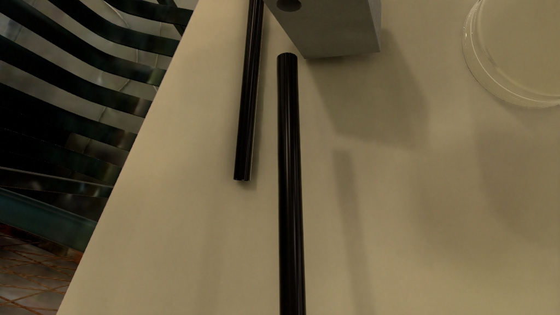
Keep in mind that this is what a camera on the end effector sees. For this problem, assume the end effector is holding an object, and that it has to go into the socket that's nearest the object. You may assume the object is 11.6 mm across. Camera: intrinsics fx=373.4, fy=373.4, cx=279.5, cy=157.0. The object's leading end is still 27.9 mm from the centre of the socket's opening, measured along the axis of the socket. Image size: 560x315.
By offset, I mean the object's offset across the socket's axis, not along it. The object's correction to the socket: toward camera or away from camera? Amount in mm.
Toward camera, 6 mm.
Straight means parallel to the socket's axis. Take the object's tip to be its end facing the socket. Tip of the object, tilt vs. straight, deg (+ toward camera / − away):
-12°
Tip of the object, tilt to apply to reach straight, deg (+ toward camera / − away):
12°
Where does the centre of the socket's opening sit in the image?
(288, 4)
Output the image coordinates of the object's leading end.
(287, 58)
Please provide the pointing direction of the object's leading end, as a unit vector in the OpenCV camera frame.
[-0.01, -0.94, 0.35]
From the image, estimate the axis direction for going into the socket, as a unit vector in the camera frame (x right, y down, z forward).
[0.06, -0.99, 0.15]
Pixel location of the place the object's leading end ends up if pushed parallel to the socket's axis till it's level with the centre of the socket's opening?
(290, 11)
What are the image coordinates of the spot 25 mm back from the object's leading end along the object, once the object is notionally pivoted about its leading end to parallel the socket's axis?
(284, 103)
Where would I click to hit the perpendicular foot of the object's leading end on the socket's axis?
(285, 53)
